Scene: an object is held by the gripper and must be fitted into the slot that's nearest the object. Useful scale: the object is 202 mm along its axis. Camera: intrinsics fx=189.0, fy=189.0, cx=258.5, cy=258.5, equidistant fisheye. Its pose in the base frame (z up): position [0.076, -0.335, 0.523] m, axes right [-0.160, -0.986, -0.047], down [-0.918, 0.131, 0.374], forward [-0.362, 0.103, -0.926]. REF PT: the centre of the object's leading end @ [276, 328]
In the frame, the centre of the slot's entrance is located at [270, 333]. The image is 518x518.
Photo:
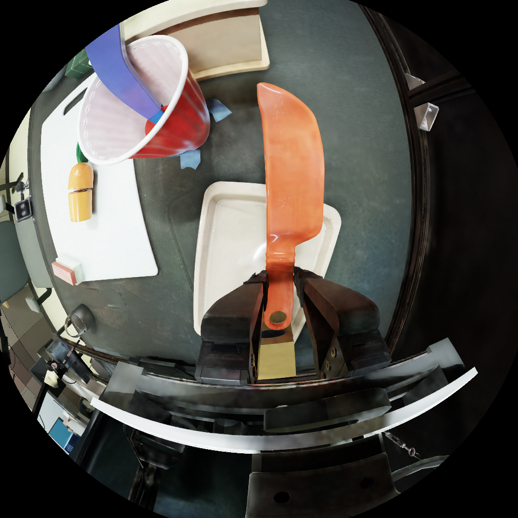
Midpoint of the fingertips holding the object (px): [280, 271]
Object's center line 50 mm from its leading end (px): [280, 284]
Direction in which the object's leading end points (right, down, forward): [-0.01, 0.91, 0.42]
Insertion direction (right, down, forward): [0.16, 0.92, 0.36]
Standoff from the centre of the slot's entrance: 0.8 mm
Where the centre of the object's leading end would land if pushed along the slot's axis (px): [277, 329]
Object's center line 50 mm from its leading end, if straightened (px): [270, 283]
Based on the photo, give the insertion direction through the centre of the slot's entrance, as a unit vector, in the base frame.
[-1.00, 0.00, 0.00]
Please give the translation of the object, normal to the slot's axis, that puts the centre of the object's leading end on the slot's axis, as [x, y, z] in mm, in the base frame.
[0.0, 6.5, 5.3]
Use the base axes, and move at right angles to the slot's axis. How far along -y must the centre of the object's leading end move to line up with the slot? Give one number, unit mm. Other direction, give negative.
-6.5
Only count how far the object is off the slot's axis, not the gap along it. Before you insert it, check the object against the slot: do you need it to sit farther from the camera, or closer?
Closer
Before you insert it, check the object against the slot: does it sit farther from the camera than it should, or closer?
Farther
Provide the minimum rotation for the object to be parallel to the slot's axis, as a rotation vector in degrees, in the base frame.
[0, 3, 10]
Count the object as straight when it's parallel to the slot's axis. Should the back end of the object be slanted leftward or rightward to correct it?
It should be slanted leftward.
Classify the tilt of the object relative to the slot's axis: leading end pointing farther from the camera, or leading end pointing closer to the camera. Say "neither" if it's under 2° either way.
Farther
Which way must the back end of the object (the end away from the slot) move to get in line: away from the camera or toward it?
Away from the camera
